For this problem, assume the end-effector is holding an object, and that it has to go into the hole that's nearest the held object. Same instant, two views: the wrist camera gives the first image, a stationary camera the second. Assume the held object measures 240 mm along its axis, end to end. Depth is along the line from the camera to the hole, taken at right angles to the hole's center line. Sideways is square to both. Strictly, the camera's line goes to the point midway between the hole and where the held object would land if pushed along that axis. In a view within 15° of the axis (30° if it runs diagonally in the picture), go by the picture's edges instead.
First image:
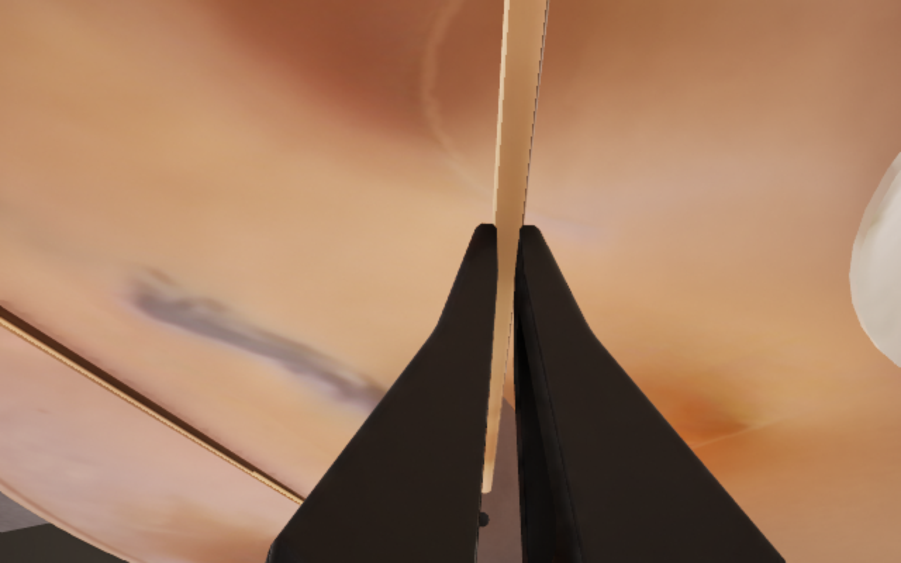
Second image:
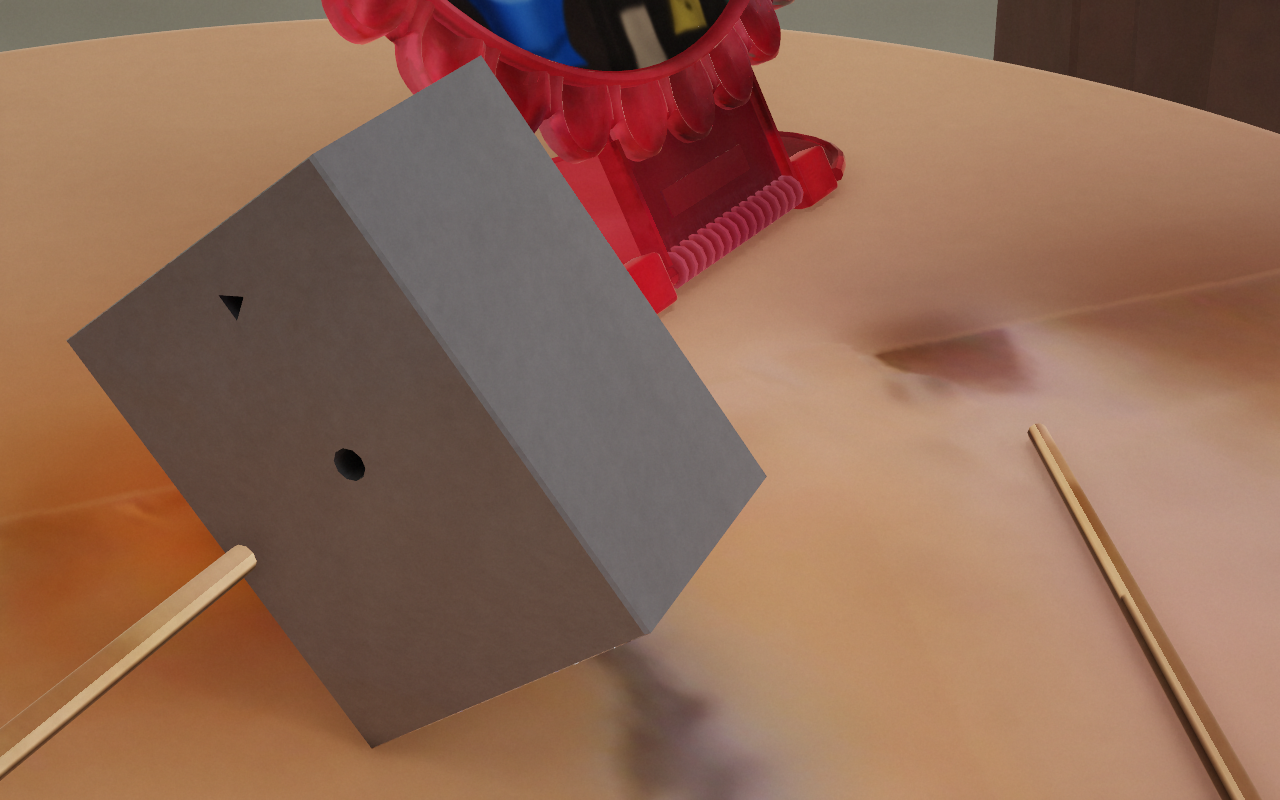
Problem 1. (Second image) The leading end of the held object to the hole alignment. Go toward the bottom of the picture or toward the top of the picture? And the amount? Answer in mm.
Up, 0.2 mm

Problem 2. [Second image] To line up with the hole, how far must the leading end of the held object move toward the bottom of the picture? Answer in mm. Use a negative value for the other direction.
-0.2
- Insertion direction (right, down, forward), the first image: [-0.01, 0.61, 0.79]
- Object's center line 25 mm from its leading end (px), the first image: (488, 454)
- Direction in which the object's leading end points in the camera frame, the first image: [0.01, 0.56, 0.83]

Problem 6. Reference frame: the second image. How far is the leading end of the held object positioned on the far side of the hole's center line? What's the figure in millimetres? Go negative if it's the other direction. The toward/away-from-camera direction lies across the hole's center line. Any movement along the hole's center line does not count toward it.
0.3

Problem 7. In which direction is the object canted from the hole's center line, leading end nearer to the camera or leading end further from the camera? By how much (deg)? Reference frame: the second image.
Further, 3°

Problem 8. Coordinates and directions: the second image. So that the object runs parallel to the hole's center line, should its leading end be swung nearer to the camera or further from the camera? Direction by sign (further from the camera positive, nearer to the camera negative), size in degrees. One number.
-3
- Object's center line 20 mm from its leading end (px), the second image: (145, 637)
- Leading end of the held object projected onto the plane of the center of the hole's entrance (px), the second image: (349, 466)
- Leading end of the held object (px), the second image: (243, 558)
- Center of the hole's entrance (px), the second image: (349, 464)
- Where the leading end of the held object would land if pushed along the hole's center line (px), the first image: (481, 518)

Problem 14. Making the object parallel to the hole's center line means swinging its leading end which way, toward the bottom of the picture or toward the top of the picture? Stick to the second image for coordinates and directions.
Up

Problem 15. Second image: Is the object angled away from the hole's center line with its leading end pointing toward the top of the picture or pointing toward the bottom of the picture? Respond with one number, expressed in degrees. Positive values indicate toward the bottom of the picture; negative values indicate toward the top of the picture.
2
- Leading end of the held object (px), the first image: (485, 486)
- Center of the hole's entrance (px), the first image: (481, 519)
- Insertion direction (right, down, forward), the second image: [0.41, -0.44, 0.80]
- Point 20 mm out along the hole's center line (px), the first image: (484, 494)
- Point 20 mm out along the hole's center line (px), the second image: (266, 536)

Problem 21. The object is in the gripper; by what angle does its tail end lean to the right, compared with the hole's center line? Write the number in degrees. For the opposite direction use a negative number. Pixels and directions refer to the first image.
-1

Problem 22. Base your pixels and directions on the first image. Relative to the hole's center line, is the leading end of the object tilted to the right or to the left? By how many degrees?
Right, 1°
